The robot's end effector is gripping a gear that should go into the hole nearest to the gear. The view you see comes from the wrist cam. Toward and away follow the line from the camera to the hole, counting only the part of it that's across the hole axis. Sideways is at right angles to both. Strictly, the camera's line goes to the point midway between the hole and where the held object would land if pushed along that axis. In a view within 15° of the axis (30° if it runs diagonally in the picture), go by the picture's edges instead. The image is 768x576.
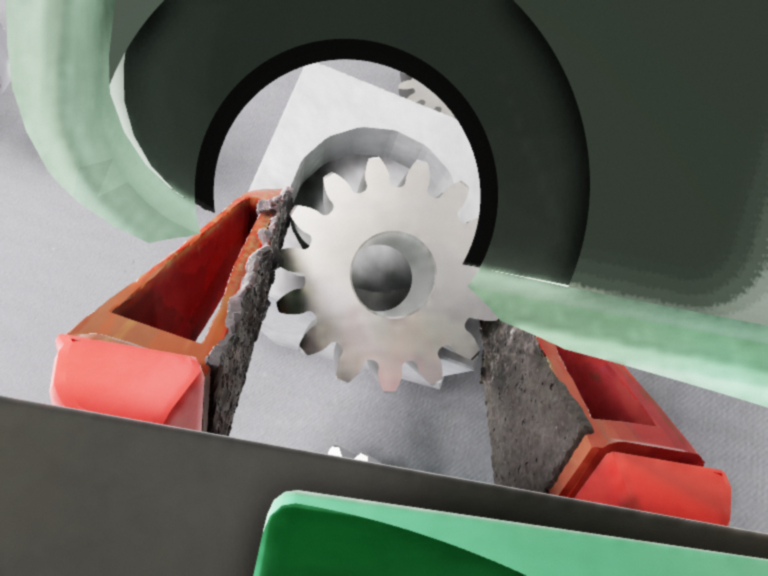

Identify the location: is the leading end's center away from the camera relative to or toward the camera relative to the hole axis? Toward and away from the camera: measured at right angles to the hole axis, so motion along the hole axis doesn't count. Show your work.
Leading end at (378, 278), hole at (377, 206)
Gap along the axis ≈ 7.7 mm
Pushed straight in, it lands at (373, 285)
Its miss has a component of 71.8 px toward the camera
Scale that way ≈ 3.85 px/mm
Offset = 71.8 / 3.85 = 18.6 mm
Final answer: toward
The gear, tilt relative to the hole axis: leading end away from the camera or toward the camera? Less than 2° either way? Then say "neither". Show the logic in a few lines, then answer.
Leading end at (378, 278)
20 mm back along its center line: (390, 275)
If it were straight, that would be at (395, 253)
The difference has a component of 21.5 px toward the camera
At about 5.04 px/mm, that's 21.5 / 5.04 = 4.3 mm
Its rear end leans asin(4.3 / 20) = 12° that way, so its leading end points away from the camera
Final answer: away
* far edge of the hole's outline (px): (413, 137)
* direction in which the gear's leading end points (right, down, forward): [-0.12, 0.00, 0.99]
